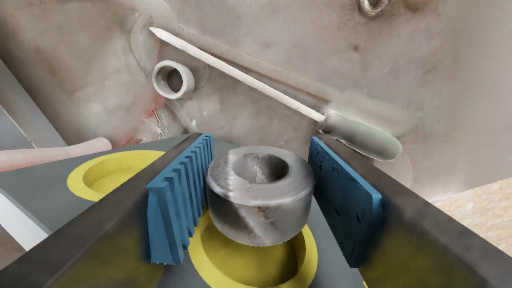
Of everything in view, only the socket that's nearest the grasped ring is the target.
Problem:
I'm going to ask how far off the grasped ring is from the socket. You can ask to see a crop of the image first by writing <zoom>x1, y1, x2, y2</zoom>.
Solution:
<zoom>170, 108, 350, 288</zoom>
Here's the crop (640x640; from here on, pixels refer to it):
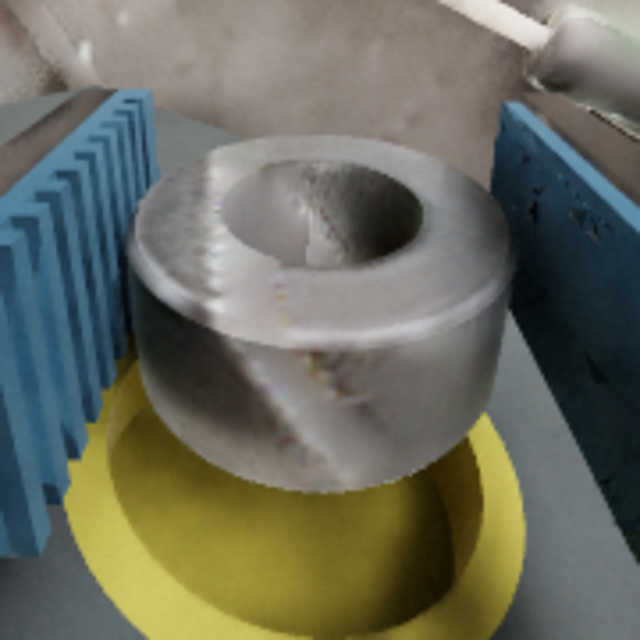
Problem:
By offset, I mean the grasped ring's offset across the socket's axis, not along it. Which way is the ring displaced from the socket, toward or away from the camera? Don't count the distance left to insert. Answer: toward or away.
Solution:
away
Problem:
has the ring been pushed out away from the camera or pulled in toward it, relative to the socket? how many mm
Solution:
pushed out away from the camera, 6.7 mm
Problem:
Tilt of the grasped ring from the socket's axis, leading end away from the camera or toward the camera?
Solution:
away
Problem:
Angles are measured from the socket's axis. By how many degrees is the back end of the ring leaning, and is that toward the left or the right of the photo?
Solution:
10.6°, toward the left.
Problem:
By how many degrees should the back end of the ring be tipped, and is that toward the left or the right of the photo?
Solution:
10.6°, toward the right.
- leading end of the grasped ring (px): [317, 330]
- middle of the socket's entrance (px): [300, 424]
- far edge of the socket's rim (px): [328, 318]
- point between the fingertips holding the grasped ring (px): [319, 178]
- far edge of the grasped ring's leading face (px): [341, 238]
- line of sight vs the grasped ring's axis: 48.7 degrees
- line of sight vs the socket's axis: 46.1 degrees
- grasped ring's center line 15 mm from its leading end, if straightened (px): [346, 225]
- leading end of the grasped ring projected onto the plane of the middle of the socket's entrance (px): [302, 382]
